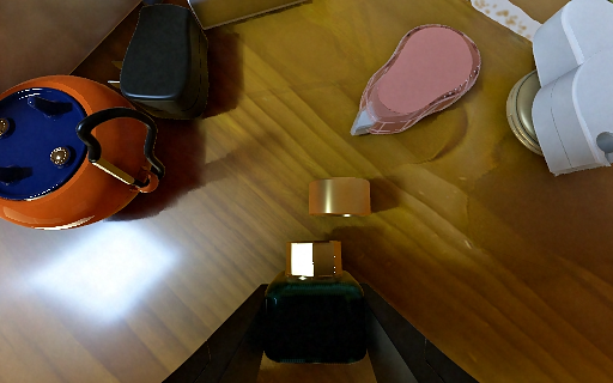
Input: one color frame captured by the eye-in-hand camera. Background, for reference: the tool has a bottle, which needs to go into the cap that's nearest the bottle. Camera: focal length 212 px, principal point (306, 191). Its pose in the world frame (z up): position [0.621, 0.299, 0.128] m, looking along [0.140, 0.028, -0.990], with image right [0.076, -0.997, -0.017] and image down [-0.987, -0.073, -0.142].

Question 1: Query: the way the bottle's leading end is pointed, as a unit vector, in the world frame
[1.00, 0.08, -0.06]

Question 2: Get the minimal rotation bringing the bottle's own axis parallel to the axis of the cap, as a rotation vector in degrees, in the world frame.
[0, -3, -1]

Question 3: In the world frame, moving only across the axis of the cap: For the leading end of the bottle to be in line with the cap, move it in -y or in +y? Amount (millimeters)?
-y, 12.9 mm

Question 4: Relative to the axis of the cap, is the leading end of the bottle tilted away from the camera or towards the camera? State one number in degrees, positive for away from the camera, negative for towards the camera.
3

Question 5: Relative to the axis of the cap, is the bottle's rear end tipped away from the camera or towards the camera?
Towards

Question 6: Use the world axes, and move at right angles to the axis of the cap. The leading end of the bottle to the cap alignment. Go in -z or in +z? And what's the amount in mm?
Can't tell exactly from this view: probably between 11.0 mm -z and 7.0 mm +z. I'd look again from closer, or from another side.
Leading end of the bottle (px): (313, 241)
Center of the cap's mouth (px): (339, 215)
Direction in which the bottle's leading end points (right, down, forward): [-0.01, -0.98, 0.20]
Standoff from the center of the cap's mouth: 12.4 mm
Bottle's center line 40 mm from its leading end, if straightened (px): (312, 333)
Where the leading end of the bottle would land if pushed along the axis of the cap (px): (313, 214)
